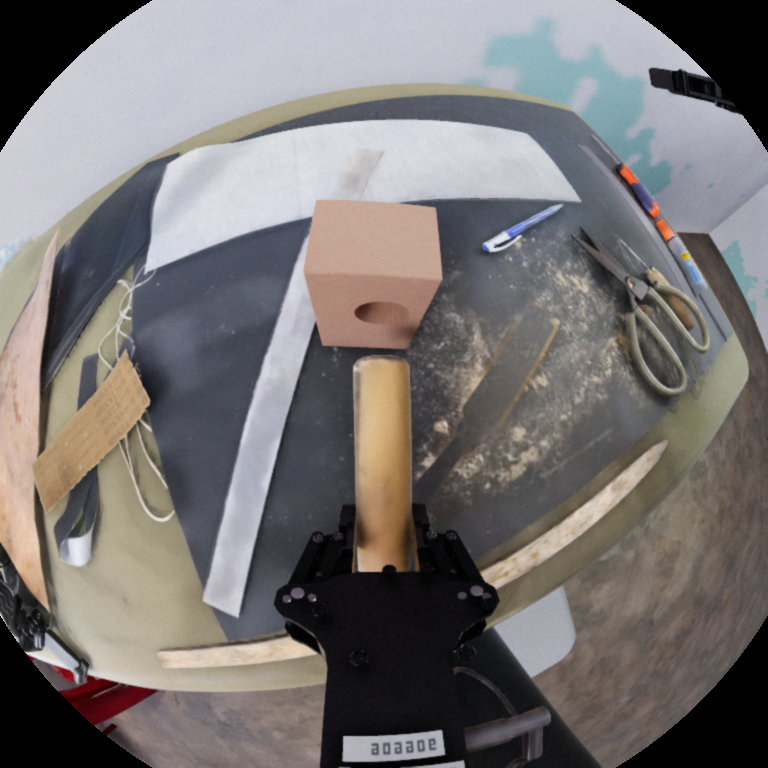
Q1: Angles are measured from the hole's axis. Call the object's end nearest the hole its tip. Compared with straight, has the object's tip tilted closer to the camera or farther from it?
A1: Closer to the camera.
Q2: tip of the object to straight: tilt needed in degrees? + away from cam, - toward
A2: +4°
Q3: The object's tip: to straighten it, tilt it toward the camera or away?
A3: Away, by 4°.
